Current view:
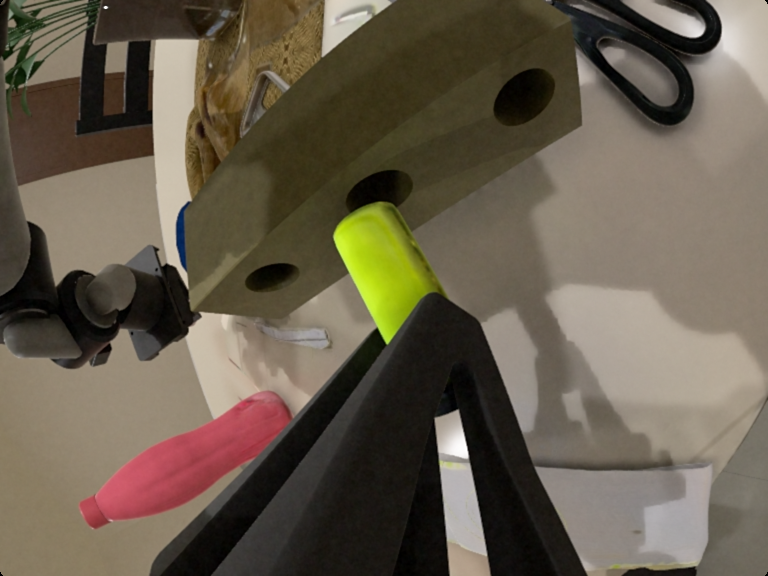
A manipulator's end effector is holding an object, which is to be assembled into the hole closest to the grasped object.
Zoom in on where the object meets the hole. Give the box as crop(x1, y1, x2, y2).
crop(210, 110, 570, 470)
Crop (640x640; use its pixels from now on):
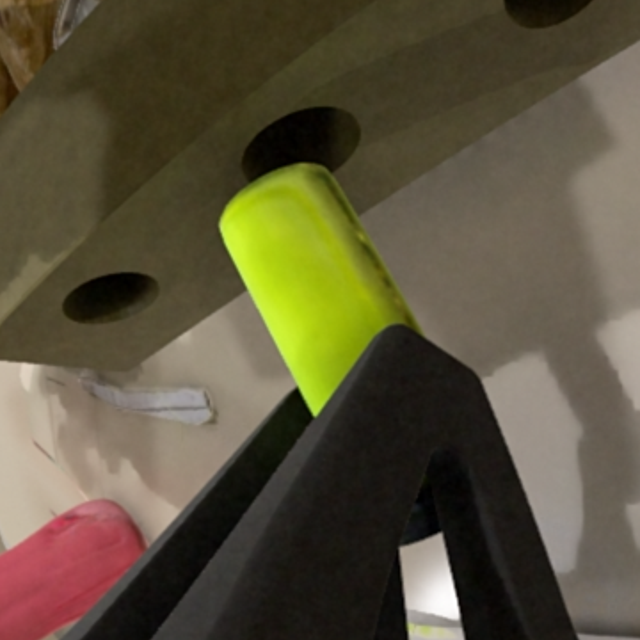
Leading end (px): [272, 197]
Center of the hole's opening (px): [302, 151]
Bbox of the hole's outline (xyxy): [240, 106, 361, 190]
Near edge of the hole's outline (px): [288, 113]
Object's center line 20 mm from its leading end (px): [341, 322]
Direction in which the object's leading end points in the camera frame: [-0.46, -0.87, 0.19]
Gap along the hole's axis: 7 mm
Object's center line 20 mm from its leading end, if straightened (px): [323, 324]
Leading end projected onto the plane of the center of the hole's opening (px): [258, 161]
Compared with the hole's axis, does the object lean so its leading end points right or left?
Left
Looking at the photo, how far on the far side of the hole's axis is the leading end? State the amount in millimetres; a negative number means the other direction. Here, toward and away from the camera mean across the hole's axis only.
-2
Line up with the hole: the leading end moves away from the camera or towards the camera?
Away
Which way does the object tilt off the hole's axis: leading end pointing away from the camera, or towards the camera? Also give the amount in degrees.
10 deg towards
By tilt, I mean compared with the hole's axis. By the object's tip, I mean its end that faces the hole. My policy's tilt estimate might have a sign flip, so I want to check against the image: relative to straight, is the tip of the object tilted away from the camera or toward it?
The tip is tilted toward the camera.
